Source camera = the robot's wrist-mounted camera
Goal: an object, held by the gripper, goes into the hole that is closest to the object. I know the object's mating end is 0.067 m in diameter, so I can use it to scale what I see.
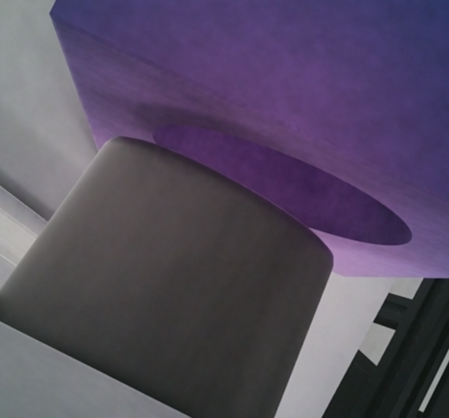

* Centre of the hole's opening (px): [277, 190]
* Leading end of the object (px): [222, 199]
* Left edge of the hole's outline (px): [152, 137]
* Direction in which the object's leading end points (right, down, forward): [0.47, -0.87, 0.15]
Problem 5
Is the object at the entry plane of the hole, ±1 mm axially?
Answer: No
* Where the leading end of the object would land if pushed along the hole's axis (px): [238, 161]
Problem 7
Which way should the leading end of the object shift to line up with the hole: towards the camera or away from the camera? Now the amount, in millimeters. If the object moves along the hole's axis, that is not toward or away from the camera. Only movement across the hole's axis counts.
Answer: Away, 13.4 mm
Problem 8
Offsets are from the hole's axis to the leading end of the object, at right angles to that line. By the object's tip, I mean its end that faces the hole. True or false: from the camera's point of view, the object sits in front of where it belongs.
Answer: True
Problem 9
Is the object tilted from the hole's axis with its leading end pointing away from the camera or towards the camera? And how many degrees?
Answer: Away, 0.1°
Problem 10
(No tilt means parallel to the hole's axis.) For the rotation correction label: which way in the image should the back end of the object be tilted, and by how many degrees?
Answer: Right, 5.0°
